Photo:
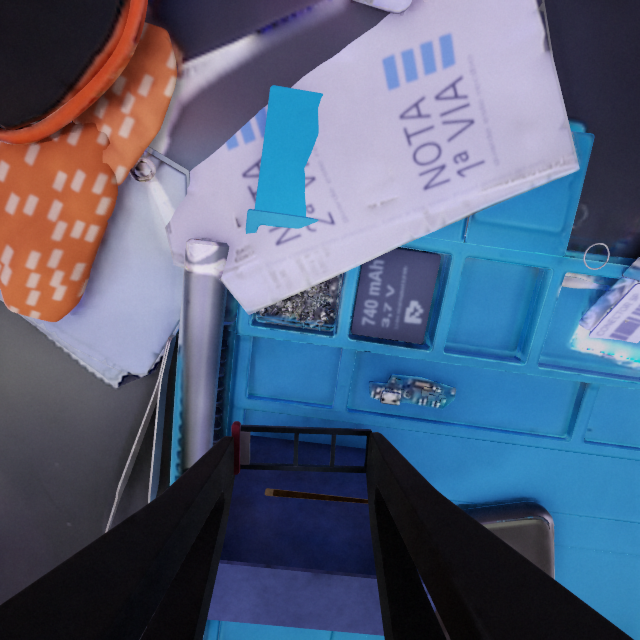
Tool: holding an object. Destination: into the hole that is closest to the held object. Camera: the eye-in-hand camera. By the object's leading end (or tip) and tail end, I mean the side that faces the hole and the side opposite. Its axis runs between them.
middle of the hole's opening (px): (328, 498)
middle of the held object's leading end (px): (300, 475)
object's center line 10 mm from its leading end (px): (301, 444)
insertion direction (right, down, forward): [-0.14, 0.96, 0.22]
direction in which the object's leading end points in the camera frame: [-0.05, 0.98, 0.20]
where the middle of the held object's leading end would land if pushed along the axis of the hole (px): (290, 543)
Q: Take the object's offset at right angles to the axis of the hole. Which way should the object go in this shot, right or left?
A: It should go right.
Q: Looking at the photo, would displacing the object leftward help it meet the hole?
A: No
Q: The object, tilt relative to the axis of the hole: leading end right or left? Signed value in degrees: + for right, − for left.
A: 5
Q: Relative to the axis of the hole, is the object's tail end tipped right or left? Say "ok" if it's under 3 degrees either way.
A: left
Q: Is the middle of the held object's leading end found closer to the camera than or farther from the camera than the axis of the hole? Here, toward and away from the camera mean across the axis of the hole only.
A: closer
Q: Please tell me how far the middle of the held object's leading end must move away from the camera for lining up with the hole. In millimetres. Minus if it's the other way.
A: 23.3
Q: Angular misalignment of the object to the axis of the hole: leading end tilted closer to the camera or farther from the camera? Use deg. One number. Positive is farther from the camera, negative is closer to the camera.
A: -1
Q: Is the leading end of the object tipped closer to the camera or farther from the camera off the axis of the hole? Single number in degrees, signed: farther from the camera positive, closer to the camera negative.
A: -1
